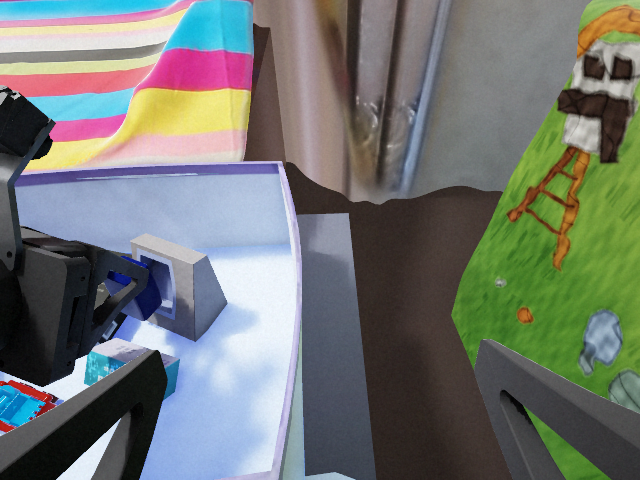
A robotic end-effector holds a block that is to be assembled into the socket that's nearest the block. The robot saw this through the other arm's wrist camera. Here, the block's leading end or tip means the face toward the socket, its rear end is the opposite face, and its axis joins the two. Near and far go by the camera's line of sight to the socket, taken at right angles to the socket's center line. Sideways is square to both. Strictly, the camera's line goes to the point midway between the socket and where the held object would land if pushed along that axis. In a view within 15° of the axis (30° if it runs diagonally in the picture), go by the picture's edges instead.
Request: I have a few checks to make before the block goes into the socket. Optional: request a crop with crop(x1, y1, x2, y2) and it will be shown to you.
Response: crop(80, 210, 230, 360)
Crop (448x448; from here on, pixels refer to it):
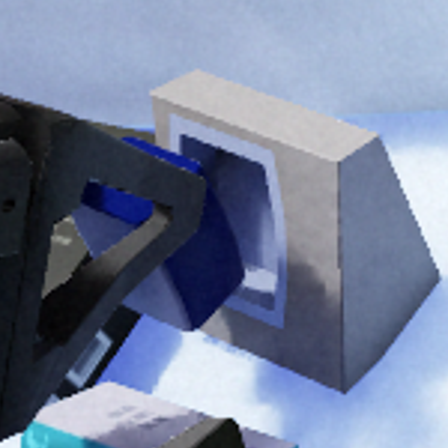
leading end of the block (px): (191, 206)
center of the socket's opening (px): (228, 225)
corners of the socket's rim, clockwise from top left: (173, 130), (271, 167), (279, 314), (189, 276)
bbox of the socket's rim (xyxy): [173, 130, 279, 314]
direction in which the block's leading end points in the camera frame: [0.36, -0.62, 0.70]
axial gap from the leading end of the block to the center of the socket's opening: 9.4 mm
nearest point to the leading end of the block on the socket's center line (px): (203, 241)
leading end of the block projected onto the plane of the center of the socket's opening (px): (216, 191)
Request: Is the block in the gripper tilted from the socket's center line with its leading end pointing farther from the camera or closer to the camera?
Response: closer
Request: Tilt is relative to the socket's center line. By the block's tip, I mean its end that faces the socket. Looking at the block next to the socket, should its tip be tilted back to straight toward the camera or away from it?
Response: Its tip should be tilted back away from the camera.
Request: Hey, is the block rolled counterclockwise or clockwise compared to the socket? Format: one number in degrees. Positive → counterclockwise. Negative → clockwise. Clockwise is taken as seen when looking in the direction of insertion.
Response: -2.2
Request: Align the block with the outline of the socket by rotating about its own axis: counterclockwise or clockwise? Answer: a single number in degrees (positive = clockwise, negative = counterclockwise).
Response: -2.2
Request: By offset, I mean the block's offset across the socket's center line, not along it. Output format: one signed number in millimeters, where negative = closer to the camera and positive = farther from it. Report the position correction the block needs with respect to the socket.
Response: 5.0
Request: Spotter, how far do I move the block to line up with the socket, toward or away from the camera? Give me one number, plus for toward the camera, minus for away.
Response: -5.0 mm
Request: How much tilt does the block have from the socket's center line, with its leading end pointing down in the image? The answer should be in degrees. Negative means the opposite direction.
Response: -12.7
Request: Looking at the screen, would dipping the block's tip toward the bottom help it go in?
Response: Yes
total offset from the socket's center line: 11.3 mm
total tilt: 16.5 deg
